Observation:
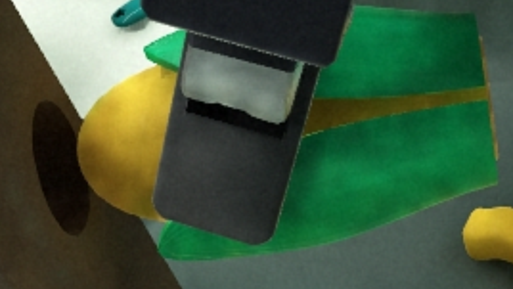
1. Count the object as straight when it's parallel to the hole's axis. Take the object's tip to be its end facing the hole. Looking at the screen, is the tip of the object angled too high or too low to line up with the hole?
Too high

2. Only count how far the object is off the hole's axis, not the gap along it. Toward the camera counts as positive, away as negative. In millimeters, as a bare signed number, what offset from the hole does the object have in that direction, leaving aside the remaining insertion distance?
-3.8

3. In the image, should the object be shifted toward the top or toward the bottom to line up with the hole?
Toward the bottom

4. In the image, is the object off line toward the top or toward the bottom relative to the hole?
Toward the top

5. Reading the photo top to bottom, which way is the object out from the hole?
Toward the top
